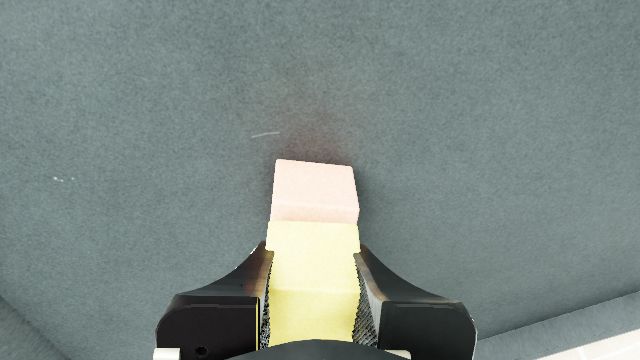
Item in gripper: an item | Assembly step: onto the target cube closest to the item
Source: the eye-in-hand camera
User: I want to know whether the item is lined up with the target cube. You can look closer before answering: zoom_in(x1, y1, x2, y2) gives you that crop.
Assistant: zoom_in(240, 180, 410, 350)
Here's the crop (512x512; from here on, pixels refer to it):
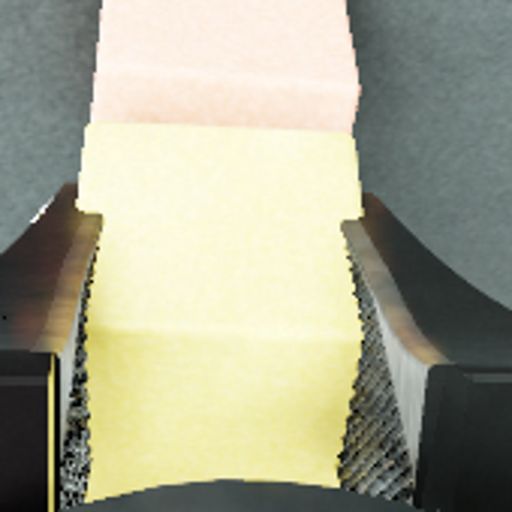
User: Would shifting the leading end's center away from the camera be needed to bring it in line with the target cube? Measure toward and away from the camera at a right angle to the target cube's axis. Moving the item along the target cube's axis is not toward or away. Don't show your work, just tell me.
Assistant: No
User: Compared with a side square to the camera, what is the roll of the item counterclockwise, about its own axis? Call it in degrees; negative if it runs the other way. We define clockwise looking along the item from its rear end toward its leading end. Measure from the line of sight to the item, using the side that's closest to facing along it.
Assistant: -3
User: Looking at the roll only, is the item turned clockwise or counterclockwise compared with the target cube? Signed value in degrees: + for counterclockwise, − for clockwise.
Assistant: 4
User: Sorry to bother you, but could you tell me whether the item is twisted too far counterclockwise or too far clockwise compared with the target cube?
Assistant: Counterclockwise
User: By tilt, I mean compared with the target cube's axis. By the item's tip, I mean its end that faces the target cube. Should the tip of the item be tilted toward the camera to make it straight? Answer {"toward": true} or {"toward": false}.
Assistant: {"toward": false}
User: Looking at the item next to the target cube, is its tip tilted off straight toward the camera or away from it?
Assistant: Its tip is tilted off toward the camera.
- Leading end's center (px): (213, 218)
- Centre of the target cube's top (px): (214, 182)
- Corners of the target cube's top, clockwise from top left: (97, 63), (361, 89), (319, 289), (76, 268)
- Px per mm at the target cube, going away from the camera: 5.9
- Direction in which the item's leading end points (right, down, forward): [-0.01, -0.60, 0.80]
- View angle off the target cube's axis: 38 deg
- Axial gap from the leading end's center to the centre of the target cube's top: 2.7 mm
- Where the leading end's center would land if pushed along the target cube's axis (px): (213, 205)
